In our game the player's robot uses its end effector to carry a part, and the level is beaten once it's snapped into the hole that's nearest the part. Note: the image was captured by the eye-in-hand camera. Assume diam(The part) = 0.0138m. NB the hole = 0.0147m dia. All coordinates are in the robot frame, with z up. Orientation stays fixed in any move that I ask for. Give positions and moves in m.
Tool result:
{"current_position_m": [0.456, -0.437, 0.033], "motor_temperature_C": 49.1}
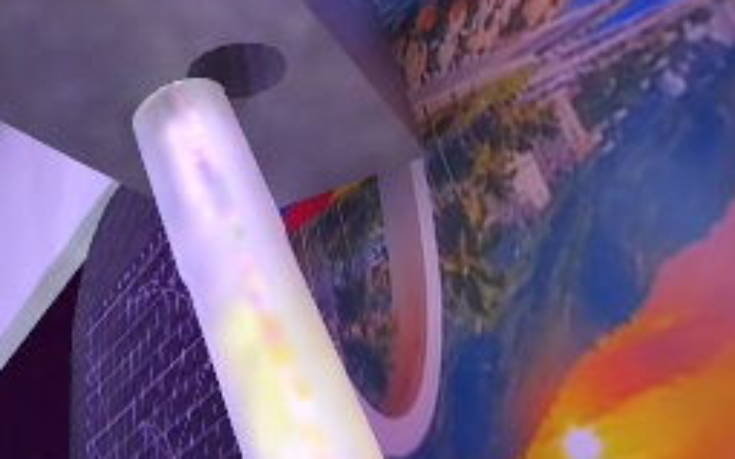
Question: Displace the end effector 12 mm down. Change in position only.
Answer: [0.000, 0.000, -0.012]
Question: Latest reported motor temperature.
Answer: 49.1 C
